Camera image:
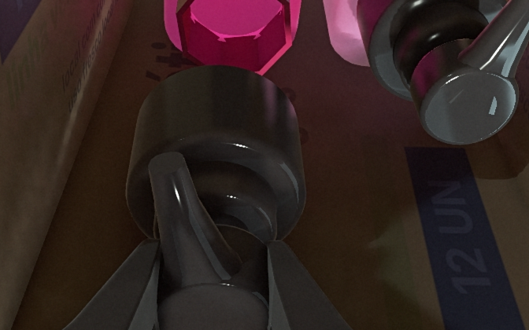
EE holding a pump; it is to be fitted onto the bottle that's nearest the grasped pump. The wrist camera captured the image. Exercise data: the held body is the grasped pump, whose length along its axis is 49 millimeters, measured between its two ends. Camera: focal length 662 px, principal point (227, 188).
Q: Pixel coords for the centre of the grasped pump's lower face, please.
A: (217, 133)
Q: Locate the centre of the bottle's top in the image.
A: (234, 29)
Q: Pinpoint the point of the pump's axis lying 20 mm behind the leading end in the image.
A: (216, 197)
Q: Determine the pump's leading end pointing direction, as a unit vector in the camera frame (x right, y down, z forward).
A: [0.00, -0.68, 0.73]
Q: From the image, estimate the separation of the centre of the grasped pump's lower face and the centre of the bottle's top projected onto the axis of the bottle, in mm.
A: 32
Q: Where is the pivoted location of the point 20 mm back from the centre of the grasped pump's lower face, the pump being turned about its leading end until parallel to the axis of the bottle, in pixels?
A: (215, 195)
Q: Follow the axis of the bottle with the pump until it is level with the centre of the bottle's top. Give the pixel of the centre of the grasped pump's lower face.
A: (220, 58)
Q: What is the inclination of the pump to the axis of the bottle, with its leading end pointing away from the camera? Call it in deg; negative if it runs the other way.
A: -2
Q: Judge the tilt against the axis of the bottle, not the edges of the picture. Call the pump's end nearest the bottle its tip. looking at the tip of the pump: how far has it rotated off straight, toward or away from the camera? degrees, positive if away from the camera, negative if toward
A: -2°
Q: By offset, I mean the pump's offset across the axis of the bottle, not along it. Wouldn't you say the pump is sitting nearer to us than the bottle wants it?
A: No
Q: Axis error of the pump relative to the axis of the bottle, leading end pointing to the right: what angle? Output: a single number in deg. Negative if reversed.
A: 0
